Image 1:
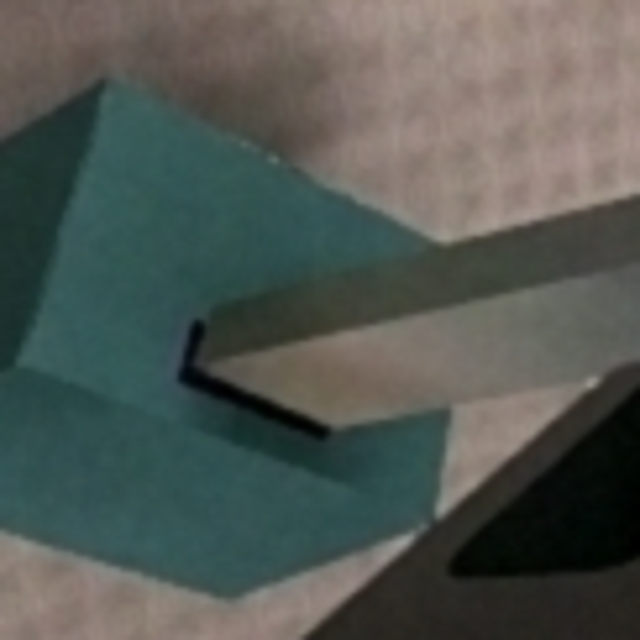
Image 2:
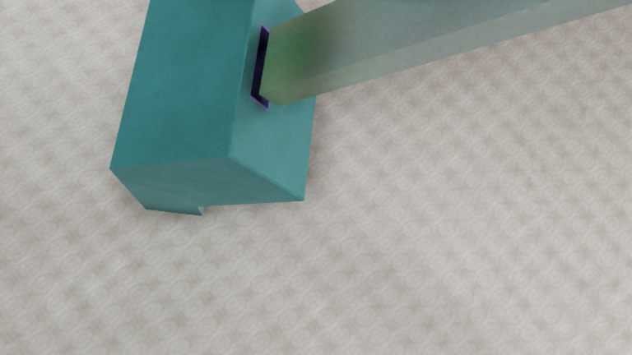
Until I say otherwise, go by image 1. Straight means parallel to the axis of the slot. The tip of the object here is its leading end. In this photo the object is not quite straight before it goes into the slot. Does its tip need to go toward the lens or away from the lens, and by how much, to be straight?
Toward the lens, 7°

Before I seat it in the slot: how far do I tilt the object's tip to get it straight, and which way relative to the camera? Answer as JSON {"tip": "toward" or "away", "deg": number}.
{"tip": "toward", "deg": 7}

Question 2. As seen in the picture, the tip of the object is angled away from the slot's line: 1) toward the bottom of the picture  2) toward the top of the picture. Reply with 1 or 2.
2

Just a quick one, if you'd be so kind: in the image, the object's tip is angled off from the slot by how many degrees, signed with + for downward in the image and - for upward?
-7°
